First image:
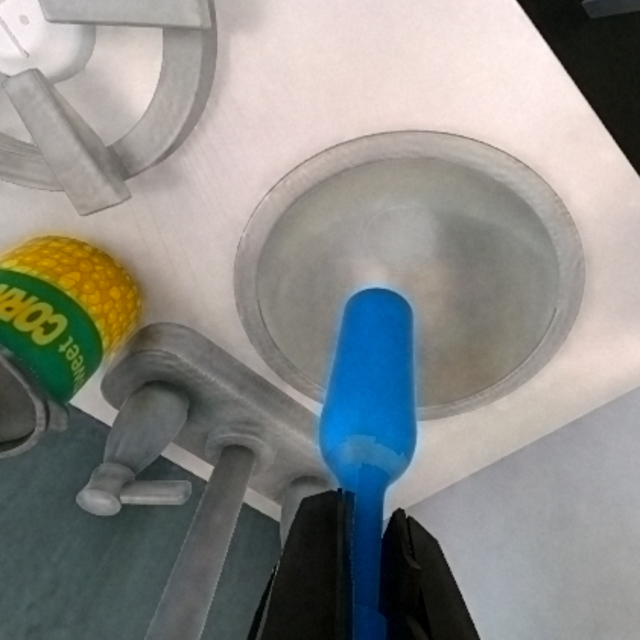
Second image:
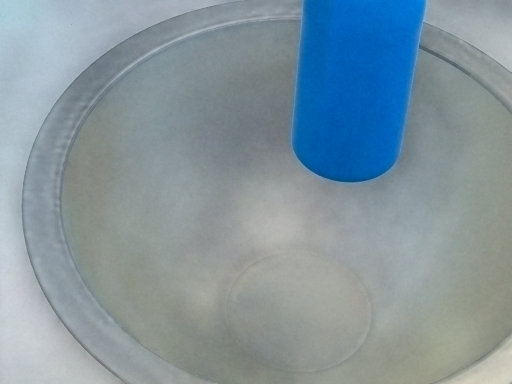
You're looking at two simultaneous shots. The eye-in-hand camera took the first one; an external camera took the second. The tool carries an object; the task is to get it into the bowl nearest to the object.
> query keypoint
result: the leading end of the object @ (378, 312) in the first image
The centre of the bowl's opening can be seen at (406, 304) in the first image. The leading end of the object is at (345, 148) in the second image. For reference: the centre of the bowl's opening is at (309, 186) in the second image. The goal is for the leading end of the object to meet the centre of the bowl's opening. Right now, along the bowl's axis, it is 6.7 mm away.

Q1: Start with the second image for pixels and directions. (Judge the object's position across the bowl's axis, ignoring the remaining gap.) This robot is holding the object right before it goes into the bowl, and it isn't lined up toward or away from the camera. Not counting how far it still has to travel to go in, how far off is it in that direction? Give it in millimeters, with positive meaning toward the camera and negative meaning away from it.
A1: -10.1 mm

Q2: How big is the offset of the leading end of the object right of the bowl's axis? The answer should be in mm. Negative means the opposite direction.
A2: 8.6

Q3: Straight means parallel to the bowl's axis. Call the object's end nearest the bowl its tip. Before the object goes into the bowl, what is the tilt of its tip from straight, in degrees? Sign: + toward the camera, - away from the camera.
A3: +5.2°

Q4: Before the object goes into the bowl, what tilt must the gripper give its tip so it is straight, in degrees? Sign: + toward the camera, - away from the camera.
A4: -5.2°
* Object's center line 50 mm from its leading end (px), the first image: (368, 420)
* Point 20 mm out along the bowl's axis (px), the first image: (410, 335)
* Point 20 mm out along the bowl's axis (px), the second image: (315, 139)
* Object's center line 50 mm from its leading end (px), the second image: (363, 7)
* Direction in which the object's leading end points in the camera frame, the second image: [-0.05, 0.71, 0.70]
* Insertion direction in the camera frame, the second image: [-0.04, 0.64, 0.77]
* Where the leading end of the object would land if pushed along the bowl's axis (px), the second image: (342, 163)
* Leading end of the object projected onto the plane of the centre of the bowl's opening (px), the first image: (378, 303)
